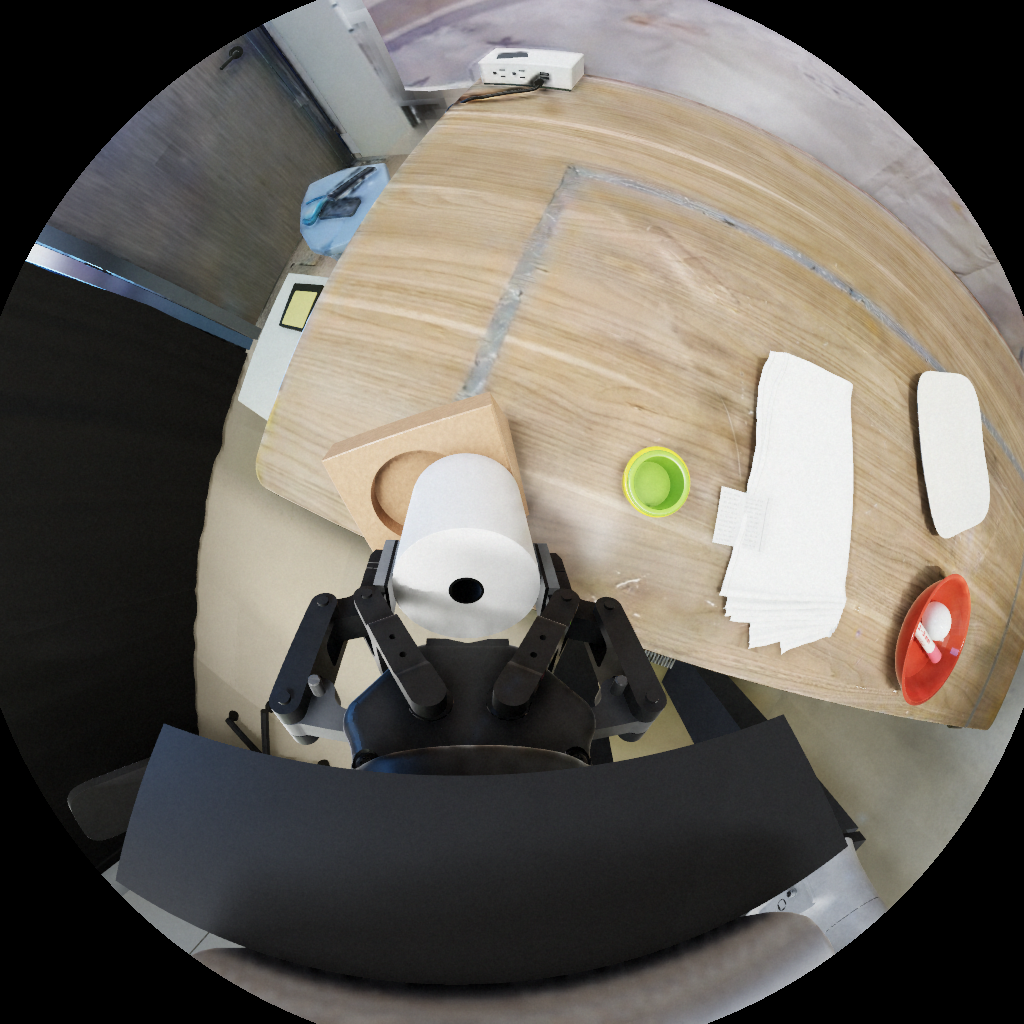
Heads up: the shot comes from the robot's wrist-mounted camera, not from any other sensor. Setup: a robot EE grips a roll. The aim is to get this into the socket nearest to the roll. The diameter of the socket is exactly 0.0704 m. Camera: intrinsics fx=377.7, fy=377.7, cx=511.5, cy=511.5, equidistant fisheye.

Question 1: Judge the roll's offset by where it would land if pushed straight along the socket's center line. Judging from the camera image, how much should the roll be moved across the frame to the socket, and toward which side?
27.7 mm toward the left
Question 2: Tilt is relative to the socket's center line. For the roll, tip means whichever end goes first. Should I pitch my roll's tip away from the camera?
No.
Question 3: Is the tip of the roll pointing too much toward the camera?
No
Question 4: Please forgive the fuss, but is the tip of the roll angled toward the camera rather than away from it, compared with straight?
No
